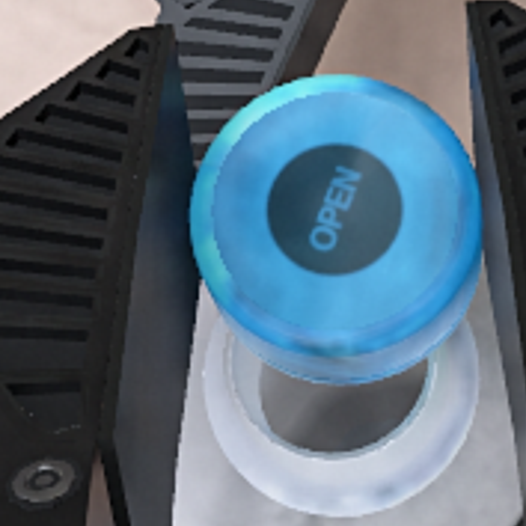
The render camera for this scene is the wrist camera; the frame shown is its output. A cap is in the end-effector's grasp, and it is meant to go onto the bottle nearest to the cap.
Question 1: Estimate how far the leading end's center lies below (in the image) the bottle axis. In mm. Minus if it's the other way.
-11.5
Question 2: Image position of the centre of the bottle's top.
(332, 357)
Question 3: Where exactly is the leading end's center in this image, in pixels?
(343, 247)
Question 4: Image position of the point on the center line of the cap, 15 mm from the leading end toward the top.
(335, 213)
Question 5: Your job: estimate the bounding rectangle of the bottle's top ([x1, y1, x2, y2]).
[222, 248, 443, 468]
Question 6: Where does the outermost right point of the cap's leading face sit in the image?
(482, 247)
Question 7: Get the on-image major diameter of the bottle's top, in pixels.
223 px
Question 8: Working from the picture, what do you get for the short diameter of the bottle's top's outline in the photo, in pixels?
216 px
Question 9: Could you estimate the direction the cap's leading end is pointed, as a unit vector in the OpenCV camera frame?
[0.01, 0.27, 0.96]
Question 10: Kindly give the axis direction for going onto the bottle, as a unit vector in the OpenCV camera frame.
[0.01, 0.24, 0.97]
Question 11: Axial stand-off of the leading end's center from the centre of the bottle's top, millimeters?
Hard to tell when looking along the axis: roughly 0 to 22 mm. A look from the side would settle it.
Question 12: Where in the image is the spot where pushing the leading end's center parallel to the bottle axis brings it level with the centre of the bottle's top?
(346, 257)
